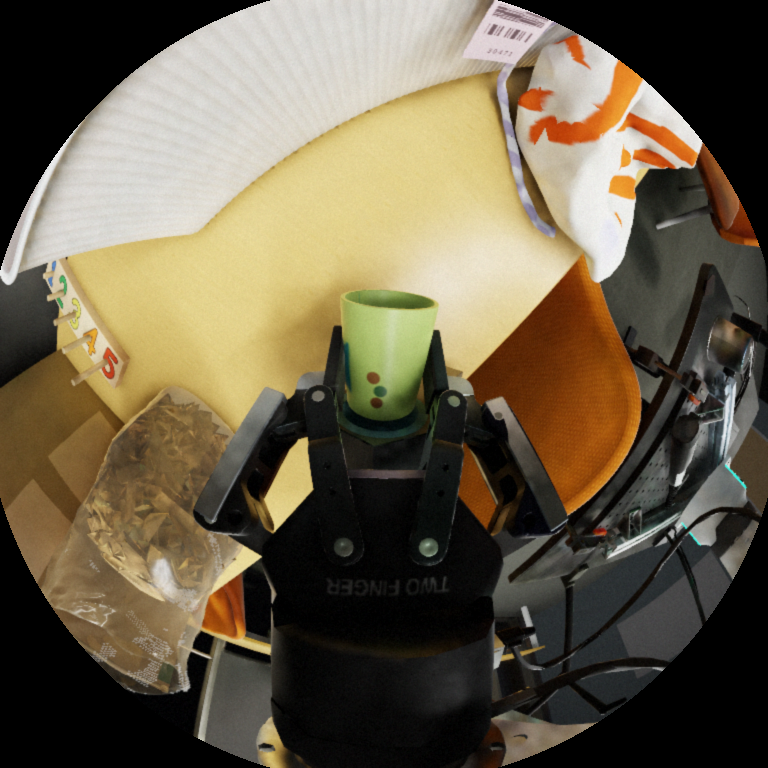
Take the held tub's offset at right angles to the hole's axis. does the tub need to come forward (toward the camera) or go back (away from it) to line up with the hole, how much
forward, 2.0 mm
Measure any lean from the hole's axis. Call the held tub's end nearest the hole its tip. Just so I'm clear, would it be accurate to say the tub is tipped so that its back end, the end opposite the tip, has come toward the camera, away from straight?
Yes
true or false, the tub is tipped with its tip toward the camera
false
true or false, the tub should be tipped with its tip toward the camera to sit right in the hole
true
